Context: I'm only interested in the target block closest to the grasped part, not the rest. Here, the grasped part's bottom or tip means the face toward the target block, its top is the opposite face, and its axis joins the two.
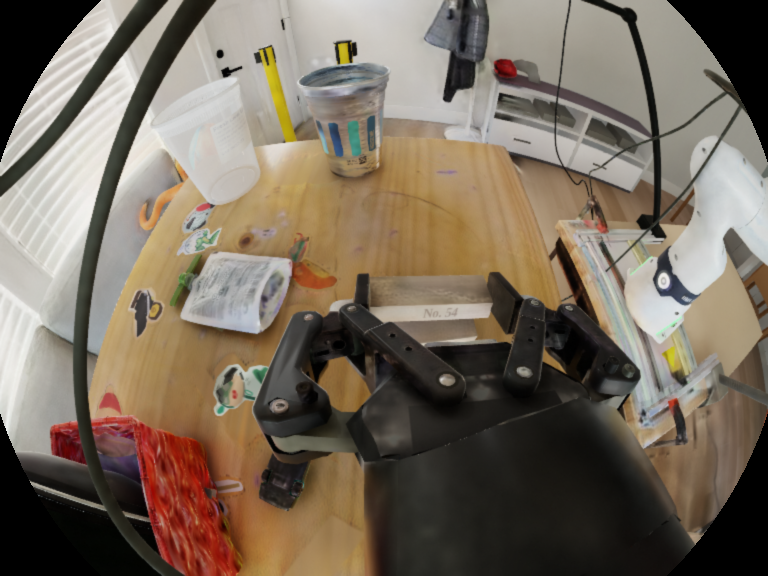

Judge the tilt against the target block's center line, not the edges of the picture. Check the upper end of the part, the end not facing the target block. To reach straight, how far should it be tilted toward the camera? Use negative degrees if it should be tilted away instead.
15°
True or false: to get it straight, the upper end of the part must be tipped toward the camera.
True
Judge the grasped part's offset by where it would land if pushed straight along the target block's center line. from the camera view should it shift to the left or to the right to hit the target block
to the left
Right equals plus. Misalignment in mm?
1 mm
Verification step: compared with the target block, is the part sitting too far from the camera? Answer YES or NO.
YES
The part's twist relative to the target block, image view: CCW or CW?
CW
